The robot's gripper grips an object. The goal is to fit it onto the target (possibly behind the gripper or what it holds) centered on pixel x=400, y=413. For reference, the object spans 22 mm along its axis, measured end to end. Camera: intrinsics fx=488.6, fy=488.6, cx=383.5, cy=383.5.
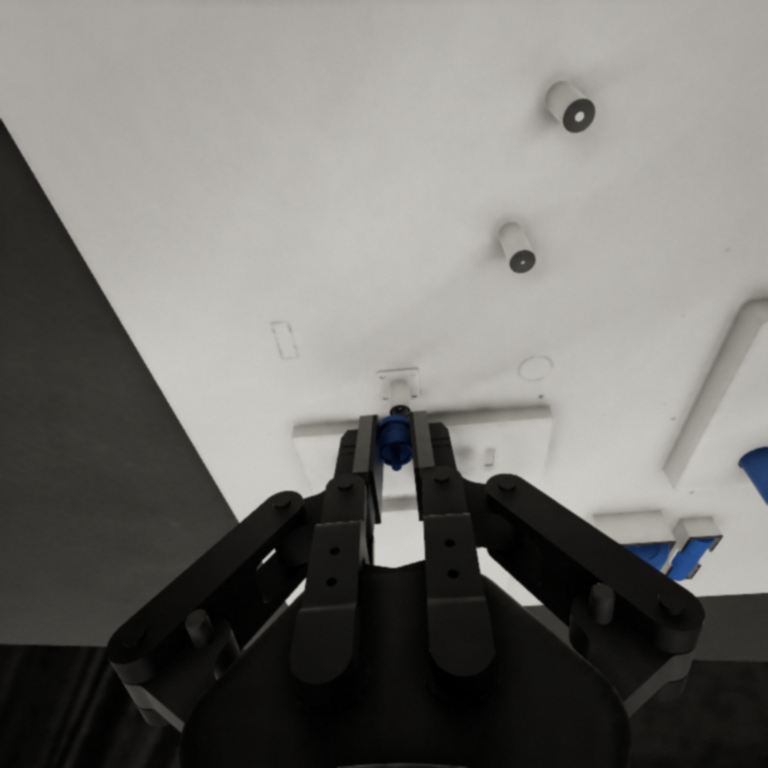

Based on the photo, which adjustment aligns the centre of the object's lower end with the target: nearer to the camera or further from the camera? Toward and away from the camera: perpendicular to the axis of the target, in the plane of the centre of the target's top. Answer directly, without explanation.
Nearer
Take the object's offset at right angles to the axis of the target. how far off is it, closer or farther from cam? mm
farther, 3 mm
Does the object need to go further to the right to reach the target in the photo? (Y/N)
Y
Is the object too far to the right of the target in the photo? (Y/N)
N
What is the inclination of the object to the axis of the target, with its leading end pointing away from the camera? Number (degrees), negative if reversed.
+9
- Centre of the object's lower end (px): [395, 428]
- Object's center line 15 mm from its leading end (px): [396, 454]
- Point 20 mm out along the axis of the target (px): [402, 452]
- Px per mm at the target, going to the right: 2.5
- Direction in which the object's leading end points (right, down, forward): [-0.01, -0.57, 0.82]
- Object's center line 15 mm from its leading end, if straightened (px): [396, 458]
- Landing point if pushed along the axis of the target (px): [395, 418]
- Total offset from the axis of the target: 4 mm
